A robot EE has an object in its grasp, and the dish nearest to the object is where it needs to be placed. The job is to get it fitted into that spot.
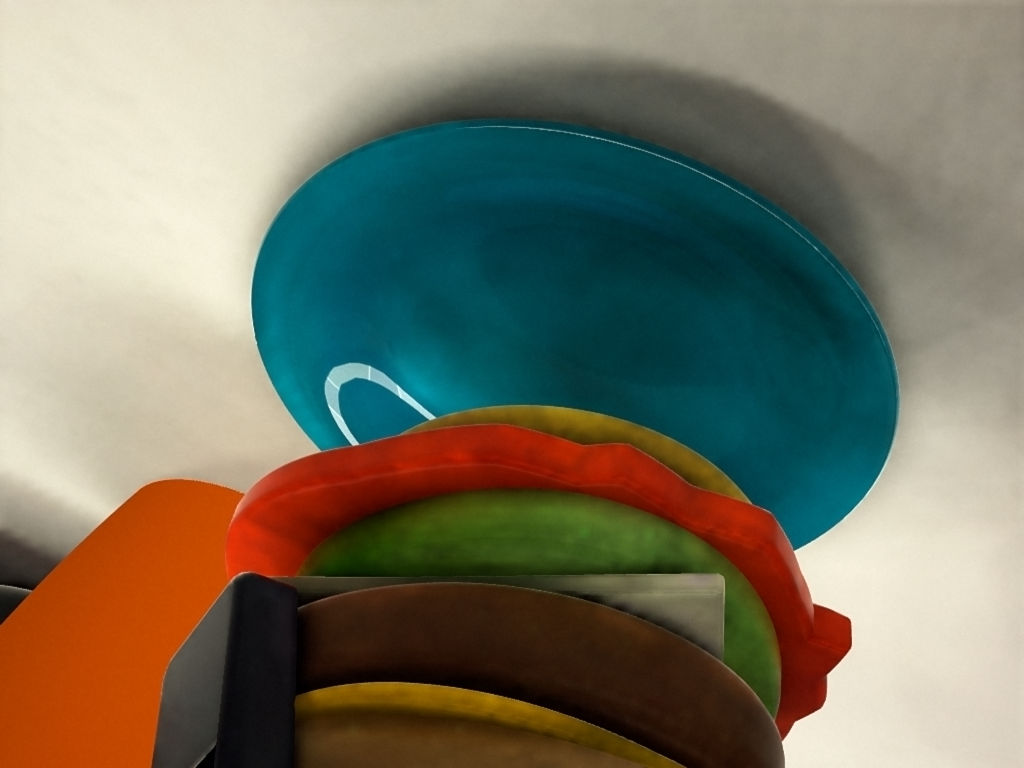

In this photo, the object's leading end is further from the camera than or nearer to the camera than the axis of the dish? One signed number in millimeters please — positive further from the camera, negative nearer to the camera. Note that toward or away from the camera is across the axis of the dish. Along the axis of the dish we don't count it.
4.7
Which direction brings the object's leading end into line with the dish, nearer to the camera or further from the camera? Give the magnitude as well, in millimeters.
4.7 mm nearer
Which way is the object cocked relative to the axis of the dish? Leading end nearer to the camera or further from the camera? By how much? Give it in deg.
1° further
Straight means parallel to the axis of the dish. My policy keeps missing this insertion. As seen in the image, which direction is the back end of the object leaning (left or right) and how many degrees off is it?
Right, 5 degrees
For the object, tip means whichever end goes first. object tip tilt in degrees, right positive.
-5
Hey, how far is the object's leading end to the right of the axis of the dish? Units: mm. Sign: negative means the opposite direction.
5.4
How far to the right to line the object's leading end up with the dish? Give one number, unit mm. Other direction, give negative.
-5.4
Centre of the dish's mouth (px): (555, 399)
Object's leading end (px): (554, 533)
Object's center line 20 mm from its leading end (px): (533, 657)
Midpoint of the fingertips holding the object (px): (478, 651)
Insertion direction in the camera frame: [0.25, -0.72, 0.65]
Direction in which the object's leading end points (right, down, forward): [0.17, -0.73, 0.66]
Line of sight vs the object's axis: 56°
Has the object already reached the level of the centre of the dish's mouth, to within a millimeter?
No
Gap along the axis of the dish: 20.6 mm
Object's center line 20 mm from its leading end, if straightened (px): (520, 655)
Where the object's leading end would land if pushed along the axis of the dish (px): (583, 427)
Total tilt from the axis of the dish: 5°
